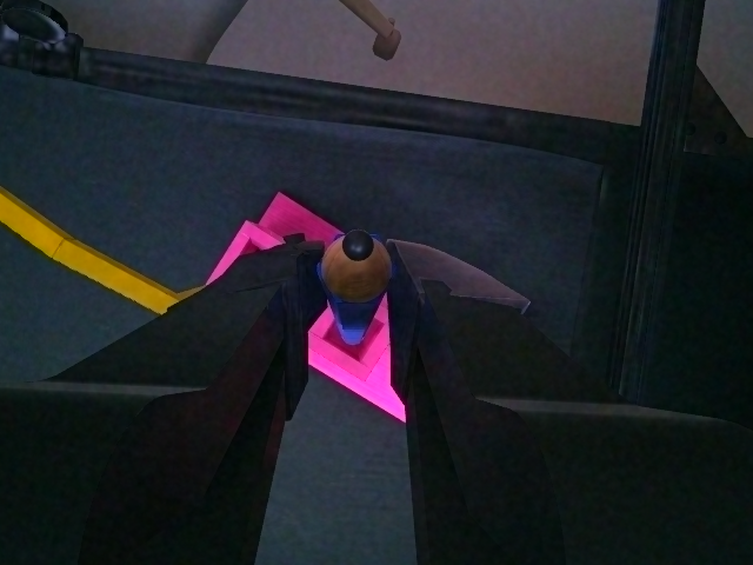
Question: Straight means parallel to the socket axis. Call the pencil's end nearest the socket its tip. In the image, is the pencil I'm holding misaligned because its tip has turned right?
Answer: Yes
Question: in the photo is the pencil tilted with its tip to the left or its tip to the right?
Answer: right
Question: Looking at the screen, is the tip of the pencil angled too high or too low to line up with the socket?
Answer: Too low
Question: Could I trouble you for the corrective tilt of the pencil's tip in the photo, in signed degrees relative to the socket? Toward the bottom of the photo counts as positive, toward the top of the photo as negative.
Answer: -11°
